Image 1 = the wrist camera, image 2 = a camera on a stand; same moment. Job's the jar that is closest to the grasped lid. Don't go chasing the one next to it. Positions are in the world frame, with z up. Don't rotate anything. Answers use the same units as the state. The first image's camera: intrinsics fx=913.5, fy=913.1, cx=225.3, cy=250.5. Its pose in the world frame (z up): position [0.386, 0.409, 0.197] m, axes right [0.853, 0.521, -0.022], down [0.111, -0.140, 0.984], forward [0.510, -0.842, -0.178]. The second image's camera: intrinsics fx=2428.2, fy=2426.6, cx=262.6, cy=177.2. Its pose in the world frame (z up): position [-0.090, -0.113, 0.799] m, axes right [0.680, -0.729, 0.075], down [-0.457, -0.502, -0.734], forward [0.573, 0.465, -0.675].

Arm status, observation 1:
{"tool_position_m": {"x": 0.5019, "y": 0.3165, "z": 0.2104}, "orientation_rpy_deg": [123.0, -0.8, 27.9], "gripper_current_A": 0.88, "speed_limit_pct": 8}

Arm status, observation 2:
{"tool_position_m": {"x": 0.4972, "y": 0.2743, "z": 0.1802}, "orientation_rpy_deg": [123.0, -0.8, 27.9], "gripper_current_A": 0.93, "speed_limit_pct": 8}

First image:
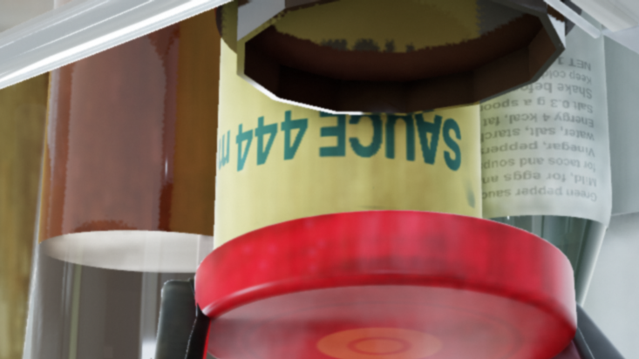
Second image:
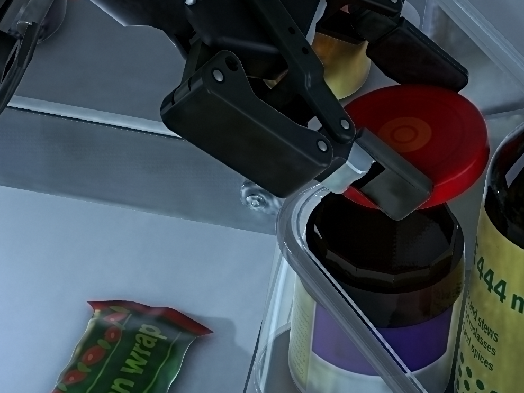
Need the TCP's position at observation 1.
{"x": 0.5019, "y": 0.3165, "z": 0.2104}
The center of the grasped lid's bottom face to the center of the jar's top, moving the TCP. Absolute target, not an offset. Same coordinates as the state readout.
{"x": 0.4971, "y": 0.2790, "z": 0.1409}
